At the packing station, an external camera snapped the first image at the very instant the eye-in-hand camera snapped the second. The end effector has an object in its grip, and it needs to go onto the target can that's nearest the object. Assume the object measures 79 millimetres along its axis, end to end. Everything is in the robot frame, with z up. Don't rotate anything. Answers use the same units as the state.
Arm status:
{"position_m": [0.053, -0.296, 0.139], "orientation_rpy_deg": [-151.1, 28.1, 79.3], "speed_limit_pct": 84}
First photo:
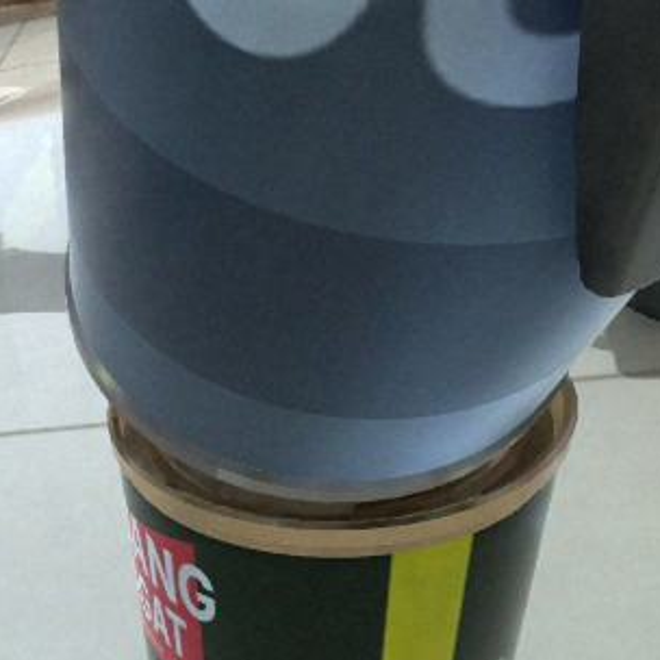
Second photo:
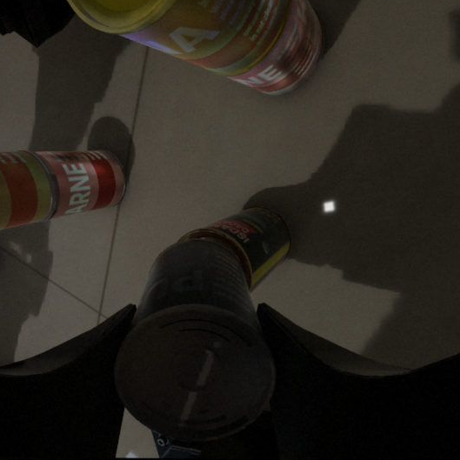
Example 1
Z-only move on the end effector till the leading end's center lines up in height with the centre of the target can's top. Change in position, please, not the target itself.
[0.000, 0.000, -0.014]
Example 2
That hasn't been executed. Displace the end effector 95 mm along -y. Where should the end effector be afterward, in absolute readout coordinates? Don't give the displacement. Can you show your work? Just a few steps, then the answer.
Now at [0.053, -0.296, 0.139]
Move by [0.000, -0.095, 0.000]
x: 0.053 + 0.000 = 0.053
y: -0.296 - 0.095 = -0.391
z: 0.139 + 0.000 = 0.139
=> [0.053, -0.391, 0.139]
